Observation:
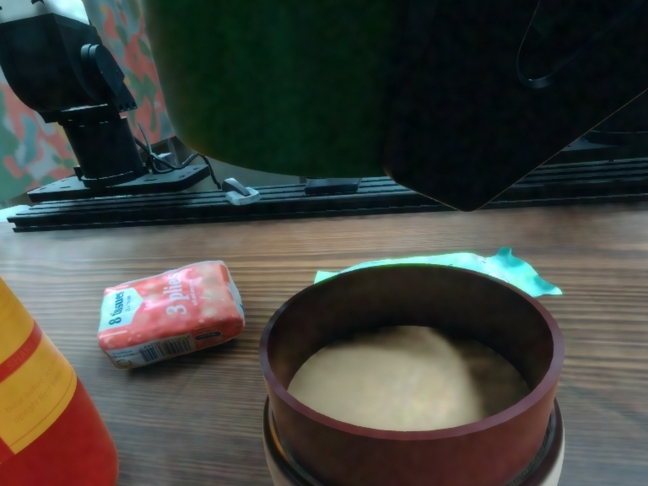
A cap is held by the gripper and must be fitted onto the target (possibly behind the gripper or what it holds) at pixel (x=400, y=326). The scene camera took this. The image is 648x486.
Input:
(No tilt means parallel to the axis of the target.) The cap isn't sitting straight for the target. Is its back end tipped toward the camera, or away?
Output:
Toward
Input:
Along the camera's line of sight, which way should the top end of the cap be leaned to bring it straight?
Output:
Away from the camera
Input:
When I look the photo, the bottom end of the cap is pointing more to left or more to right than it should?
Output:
left
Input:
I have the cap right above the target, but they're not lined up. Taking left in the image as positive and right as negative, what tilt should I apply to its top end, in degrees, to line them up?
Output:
6°
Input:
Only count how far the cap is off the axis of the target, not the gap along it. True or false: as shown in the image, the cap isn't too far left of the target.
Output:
False
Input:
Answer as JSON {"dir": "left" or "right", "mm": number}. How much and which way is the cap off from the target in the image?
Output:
{"dir": "left", "mm": 7}
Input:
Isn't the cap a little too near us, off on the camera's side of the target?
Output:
No
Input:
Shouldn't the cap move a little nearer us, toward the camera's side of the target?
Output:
Yes
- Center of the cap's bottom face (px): [350, 100]
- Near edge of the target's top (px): [414, 441]
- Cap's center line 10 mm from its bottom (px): [351, 37]
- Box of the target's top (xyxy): [259, 263, 563, 440]
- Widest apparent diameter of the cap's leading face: 369 px
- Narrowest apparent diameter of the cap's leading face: 121 px
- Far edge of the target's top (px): [393, 263]
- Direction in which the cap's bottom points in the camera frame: [0.03, 0.71, 0.70]
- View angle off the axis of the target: 56°
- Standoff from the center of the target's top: 40 mm
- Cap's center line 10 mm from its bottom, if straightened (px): [345, 36]
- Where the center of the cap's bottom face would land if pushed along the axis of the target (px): [365, 284]
